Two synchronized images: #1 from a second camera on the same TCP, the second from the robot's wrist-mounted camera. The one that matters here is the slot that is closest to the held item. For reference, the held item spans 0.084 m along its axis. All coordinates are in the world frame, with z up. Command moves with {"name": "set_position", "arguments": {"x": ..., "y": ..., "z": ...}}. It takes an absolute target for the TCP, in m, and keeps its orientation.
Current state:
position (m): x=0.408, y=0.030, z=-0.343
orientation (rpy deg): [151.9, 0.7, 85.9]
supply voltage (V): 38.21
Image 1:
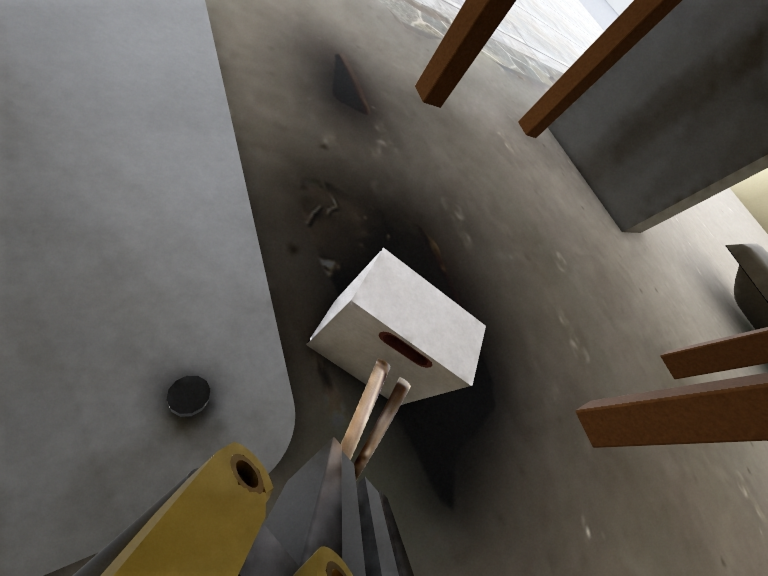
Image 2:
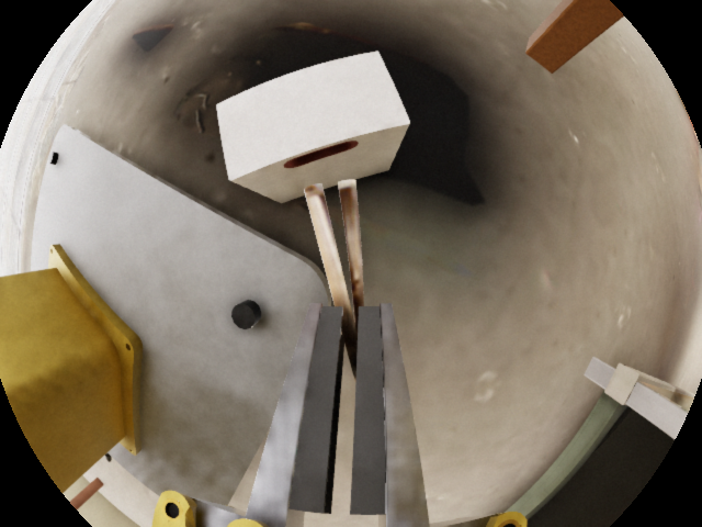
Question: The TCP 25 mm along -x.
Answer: {"name": "set_position", "arguments": {"x": 0.383, "y": 0.030, "z": -0.343}}
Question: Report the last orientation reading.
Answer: [151.9, 0.7, 85.9]
